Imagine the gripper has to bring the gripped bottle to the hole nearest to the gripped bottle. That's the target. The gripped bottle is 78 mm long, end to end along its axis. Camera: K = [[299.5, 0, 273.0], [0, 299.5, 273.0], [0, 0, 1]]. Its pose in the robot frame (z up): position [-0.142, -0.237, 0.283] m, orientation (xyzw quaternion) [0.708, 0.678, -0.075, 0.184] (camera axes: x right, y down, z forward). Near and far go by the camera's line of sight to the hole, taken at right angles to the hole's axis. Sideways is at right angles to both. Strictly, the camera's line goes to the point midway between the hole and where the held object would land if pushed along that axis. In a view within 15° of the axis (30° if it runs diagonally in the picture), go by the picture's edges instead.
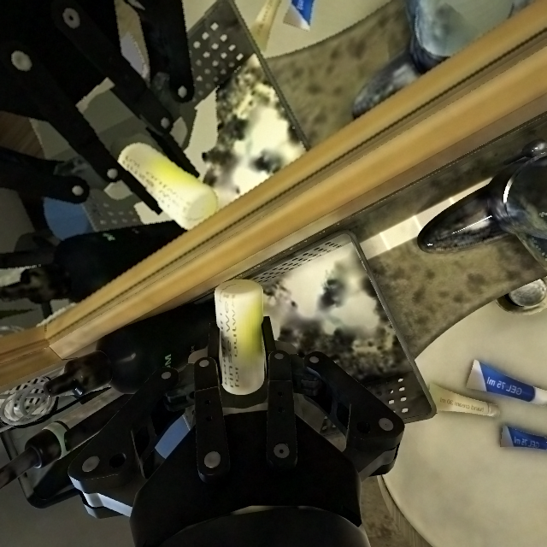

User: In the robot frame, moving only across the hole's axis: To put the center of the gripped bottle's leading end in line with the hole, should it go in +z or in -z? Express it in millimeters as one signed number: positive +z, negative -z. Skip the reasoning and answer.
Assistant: -2.0
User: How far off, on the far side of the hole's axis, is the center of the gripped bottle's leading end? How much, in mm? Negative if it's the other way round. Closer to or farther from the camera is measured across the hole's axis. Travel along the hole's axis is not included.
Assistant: -2.1
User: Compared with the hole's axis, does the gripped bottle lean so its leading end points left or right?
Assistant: Left
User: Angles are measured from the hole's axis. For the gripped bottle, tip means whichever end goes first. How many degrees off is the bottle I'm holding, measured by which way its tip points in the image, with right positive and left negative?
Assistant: -21.5°
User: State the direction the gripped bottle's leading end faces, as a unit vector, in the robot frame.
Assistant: [0.97, -0.13, -0.19]
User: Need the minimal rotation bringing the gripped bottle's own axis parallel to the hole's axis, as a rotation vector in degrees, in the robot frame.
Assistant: [5, 6, 24]
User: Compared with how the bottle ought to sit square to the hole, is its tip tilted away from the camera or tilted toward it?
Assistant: Away from the camera
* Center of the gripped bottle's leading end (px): (243, 382)
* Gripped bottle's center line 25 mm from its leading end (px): (241, 354)
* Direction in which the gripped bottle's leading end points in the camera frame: [0.02, 0.93, 0.36]
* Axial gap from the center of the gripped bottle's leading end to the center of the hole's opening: 14.7 mm
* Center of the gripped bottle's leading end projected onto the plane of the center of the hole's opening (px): (252, 397)
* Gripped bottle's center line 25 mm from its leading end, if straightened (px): (226, 356)
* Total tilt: 25.0°
